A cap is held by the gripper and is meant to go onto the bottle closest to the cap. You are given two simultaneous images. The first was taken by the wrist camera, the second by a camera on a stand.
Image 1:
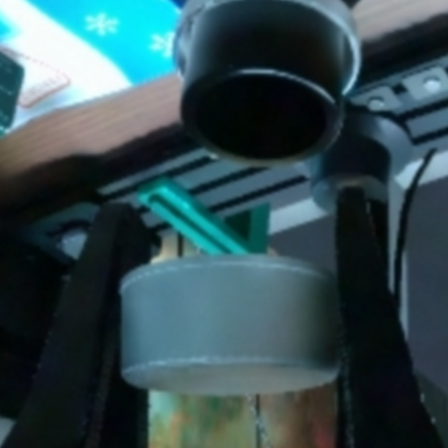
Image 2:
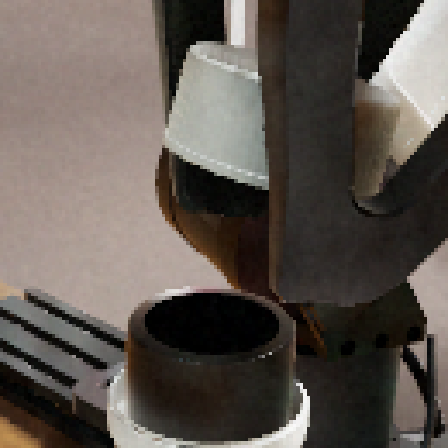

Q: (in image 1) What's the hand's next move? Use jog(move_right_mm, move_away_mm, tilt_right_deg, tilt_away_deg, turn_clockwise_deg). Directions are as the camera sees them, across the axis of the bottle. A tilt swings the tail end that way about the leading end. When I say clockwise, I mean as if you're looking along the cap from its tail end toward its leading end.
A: jog(2.5, -6.9, -6, -13, 0)
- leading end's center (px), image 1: (229, 285)
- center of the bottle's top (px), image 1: (260, 119)
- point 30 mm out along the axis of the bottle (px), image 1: (246, 296)
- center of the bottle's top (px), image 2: (211, 322)
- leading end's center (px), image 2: (271, 166)
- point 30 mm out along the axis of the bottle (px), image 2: (220, 126)
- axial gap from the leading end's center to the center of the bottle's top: 24.8 mm
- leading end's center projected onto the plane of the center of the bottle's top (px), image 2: (261, 328)
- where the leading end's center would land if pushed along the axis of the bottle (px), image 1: (242, 146)
